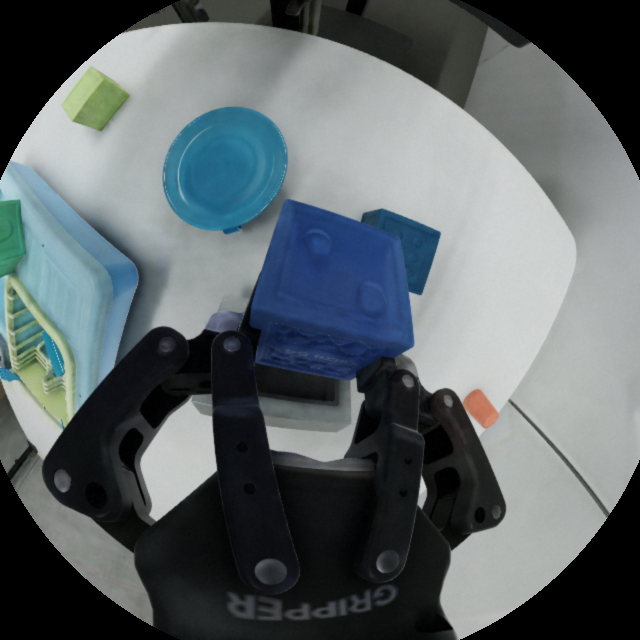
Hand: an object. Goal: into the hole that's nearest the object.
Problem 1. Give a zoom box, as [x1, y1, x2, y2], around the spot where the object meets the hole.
[120, 250, 420, 550]
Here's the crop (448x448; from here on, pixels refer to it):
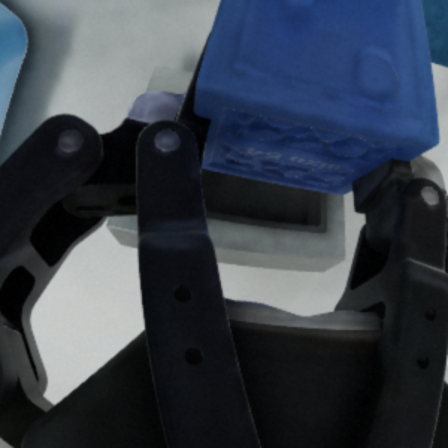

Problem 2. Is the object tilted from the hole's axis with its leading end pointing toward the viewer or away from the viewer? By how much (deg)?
Away, 8.2°

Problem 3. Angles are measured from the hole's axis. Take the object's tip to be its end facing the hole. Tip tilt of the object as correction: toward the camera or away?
As correction, the tip should be tilted 8.2° toward the camera.

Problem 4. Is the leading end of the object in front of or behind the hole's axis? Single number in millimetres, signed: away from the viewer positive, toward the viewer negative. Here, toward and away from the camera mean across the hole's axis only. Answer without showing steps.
-1

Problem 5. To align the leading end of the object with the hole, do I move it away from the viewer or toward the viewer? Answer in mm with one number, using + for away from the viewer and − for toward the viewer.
+1

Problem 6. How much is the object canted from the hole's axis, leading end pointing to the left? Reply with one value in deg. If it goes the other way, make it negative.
+5.8

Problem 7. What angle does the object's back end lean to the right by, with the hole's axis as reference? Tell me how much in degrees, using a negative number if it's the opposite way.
+5.8

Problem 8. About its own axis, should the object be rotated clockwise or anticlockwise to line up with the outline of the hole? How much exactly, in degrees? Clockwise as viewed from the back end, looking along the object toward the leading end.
Anticlockwise, 0.8°
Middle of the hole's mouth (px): [262, 161]
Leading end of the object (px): [278, 110]
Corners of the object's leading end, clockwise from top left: [220, 33], [348, 66], [344, 196], [188, 168]
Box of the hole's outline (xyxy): [191, 102, 320, 226]
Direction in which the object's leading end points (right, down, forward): [-0.31, 0.43, 0.85]
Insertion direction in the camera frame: [-0.25, 0.58, 0.77]
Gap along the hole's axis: 40 mm
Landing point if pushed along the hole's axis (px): [259, 162]
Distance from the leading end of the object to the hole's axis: 1 mm
